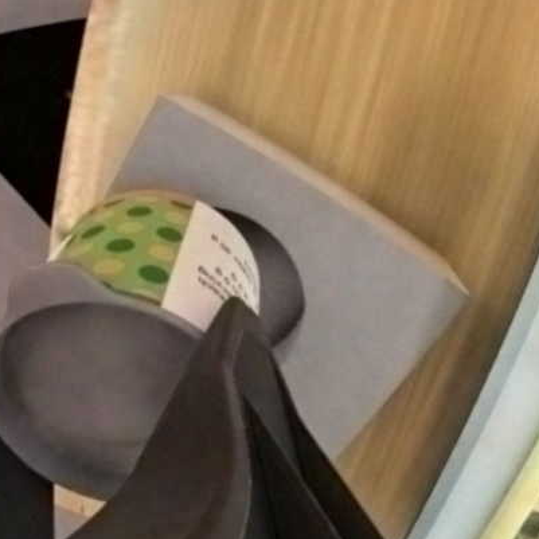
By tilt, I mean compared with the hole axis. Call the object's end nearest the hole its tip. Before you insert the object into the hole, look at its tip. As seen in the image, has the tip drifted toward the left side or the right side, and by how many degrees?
The left side, 5 degrees
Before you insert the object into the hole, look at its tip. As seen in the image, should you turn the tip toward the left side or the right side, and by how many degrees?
The right side, 5 degrees
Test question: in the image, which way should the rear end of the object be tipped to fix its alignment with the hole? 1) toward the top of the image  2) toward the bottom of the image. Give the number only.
1
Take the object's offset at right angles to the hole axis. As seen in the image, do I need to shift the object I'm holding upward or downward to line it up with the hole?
downward
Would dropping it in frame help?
Yes
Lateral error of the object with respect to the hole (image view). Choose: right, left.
Left
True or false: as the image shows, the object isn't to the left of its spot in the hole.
False
